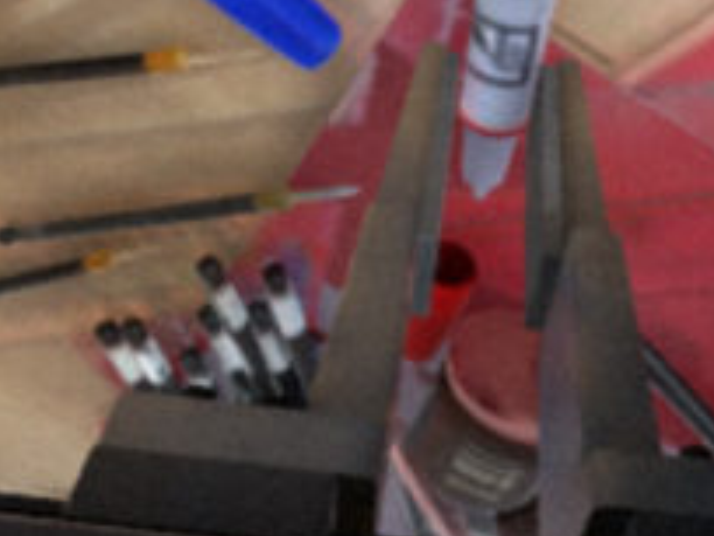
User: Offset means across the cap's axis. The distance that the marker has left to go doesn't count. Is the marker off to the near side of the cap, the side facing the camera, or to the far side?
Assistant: near
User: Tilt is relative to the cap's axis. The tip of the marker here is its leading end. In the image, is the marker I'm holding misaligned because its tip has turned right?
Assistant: Yes
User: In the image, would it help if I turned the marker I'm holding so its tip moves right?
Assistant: No
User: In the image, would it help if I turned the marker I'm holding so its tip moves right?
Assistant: No
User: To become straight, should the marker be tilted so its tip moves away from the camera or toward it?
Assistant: It should be tilted so its tip moves toward the camera.
